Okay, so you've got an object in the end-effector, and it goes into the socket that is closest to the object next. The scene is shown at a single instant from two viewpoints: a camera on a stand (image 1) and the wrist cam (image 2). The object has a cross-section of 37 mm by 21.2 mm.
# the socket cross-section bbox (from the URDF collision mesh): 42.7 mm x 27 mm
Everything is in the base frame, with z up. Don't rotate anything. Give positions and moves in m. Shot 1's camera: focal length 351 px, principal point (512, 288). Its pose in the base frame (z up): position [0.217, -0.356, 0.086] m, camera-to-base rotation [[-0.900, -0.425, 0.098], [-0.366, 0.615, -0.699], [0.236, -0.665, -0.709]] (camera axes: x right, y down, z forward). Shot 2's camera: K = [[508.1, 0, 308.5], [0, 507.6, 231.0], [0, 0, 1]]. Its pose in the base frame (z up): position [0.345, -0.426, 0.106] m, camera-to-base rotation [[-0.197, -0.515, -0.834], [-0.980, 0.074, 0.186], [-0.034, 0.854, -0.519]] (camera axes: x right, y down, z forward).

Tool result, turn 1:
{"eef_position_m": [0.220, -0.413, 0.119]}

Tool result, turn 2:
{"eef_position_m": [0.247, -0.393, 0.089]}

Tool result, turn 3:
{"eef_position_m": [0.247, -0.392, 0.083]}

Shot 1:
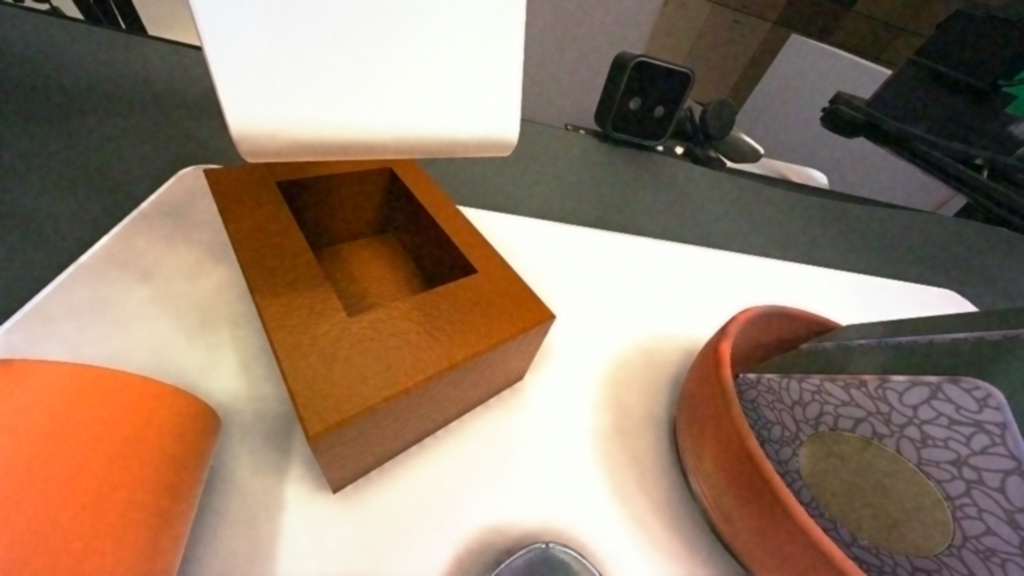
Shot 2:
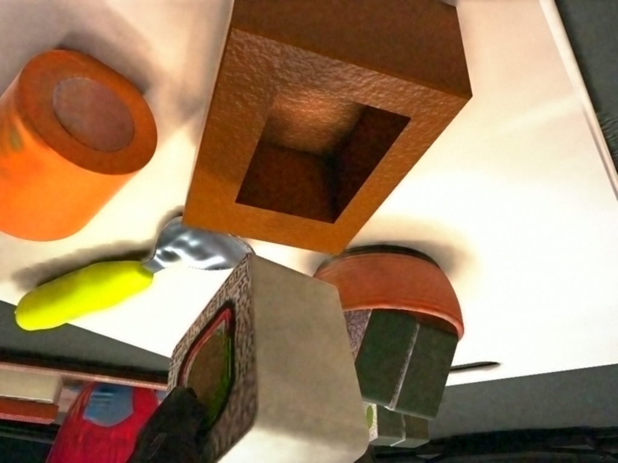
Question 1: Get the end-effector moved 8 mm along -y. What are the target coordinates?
[0.247, -0.400, 0.083]
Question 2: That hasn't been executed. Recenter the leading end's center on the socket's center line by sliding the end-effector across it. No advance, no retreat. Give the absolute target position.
[0.260, -0.408, 0.083]
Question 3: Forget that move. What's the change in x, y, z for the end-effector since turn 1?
[0.027, 0.021, -0.036]
